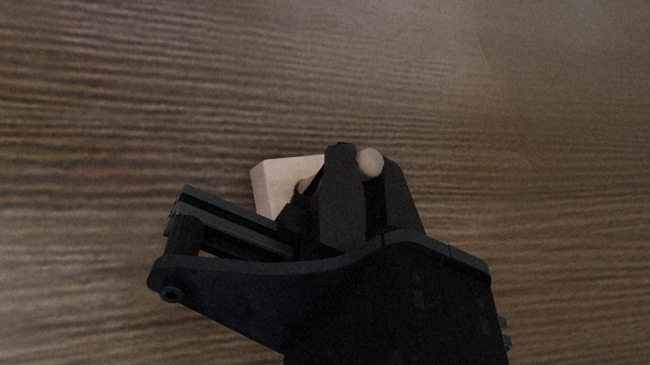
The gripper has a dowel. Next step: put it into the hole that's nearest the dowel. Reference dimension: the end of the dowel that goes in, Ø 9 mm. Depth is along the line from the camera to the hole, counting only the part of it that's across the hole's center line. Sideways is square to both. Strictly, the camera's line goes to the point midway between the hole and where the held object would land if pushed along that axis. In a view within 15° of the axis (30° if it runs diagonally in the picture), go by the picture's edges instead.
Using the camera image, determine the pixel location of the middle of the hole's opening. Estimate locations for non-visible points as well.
(306, 192)

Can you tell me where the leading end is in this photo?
(309, 190)

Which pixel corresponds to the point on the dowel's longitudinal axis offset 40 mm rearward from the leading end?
(357, 166)

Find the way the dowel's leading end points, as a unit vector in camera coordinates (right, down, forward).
[-0.39, 0.19, 0.90]

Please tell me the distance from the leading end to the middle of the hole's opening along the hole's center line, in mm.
3 mm

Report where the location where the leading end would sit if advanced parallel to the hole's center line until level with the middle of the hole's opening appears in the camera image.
(305, 192)

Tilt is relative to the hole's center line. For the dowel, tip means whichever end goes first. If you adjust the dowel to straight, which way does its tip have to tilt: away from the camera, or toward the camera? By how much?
Toward the camera, 3.2 degrees

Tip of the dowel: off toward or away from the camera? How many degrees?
Away, 3.2°

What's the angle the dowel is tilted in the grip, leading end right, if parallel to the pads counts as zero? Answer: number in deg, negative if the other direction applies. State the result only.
0.5
